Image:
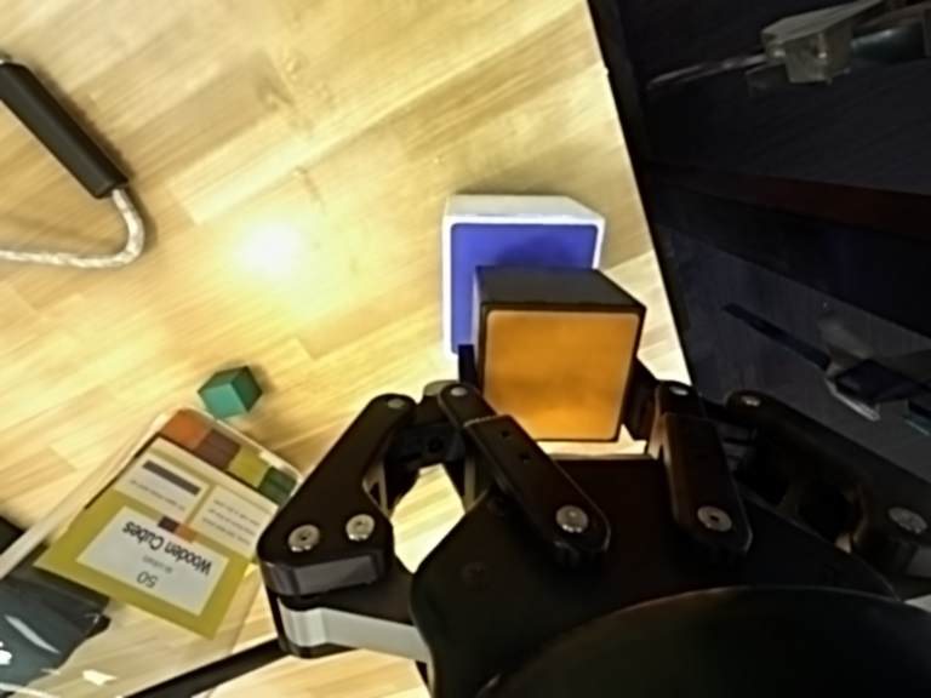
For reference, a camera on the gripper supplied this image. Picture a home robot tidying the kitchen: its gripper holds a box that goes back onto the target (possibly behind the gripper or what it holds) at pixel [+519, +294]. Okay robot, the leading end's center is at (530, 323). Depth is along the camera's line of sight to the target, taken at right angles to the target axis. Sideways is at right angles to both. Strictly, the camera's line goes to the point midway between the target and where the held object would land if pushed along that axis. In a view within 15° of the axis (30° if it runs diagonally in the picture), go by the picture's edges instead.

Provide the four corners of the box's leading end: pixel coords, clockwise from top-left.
(474, 264), (598, 267), (580, 376), (470, 374)
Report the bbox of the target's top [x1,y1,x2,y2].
[443, 215, 607, 361]
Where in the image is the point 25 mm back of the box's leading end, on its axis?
(540, 345)
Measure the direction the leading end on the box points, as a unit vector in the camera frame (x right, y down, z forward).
[-0.01, -0.41, 0.91]
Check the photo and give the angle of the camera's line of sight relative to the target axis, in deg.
21 deg
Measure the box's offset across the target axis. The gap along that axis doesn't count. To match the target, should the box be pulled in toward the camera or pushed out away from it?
Pulled in
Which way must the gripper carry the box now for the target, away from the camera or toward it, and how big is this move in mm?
Toward the camera, 12 mm.
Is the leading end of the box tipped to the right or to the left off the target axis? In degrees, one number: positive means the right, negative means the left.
-1
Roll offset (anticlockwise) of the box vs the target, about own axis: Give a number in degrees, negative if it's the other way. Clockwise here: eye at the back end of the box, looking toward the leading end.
-1
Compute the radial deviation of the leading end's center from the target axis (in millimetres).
12 mm
